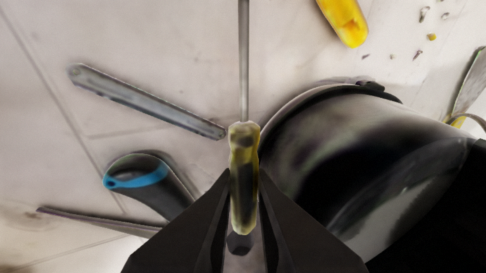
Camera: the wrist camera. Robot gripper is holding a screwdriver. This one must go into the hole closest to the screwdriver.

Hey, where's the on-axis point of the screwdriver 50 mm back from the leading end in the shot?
x=243, y=177
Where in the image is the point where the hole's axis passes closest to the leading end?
x=240, y=231
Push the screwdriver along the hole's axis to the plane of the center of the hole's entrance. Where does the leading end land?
x=243, y=237
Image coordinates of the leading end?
x=243, y=228
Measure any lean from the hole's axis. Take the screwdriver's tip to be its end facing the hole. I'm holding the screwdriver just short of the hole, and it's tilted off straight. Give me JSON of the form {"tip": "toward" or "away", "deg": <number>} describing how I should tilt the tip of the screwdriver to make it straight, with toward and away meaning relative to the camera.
{"tip": "away", "deg": 8.0}
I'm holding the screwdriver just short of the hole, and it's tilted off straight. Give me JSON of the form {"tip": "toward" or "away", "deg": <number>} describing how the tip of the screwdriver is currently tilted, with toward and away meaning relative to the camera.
{"tip": "toward", "deg": 8.0}
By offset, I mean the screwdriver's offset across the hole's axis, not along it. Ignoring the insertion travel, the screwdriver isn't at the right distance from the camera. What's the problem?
It's too far from the camera.
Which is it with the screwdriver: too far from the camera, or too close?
Too far from the camera, 2.5 mm.
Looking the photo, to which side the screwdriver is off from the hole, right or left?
Right
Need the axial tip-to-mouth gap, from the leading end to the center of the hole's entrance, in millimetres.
13.0 mm
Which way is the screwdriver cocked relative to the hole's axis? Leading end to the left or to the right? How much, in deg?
left, 1.2°
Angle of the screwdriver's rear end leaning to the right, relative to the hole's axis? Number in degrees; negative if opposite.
+1.2
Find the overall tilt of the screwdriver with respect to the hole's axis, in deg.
8.1°
